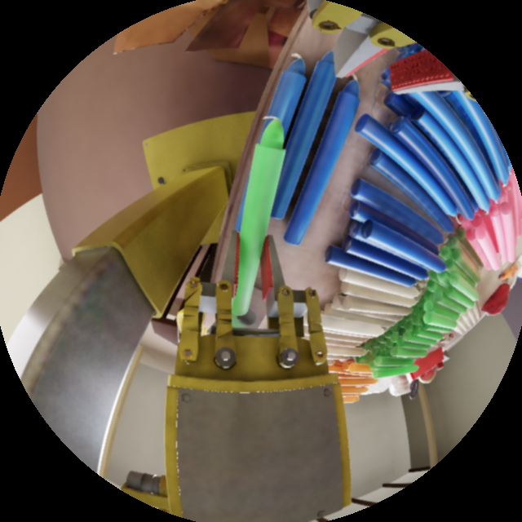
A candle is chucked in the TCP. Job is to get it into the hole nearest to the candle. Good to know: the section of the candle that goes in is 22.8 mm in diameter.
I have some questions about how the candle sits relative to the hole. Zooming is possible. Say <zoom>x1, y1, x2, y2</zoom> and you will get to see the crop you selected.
<zoom>190, 250, 290, 350</zoom>
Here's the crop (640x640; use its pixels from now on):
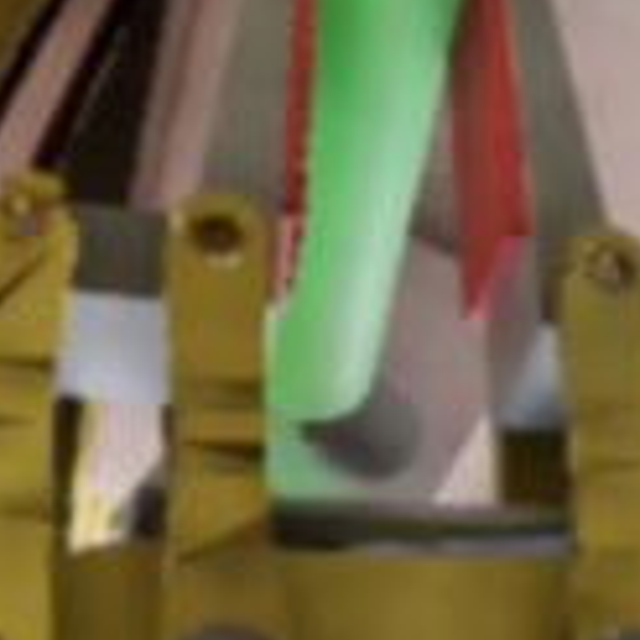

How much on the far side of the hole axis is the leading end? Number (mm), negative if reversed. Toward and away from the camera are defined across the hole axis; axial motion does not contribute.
-4.9

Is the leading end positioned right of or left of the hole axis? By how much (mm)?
left, 12.9 mm

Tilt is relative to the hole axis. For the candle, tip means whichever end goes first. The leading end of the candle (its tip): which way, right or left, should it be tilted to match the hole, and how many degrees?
Left, 6°

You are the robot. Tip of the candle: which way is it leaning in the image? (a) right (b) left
a
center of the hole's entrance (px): [361, 424]
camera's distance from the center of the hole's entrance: 24.8 cm
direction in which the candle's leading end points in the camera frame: [-0.19, 0.80, 0.57]
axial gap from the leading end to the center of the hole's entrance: 16.1 mm
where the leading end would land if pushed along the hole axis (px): [295, 419]
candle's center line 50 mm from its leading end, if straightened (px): [372, 198]
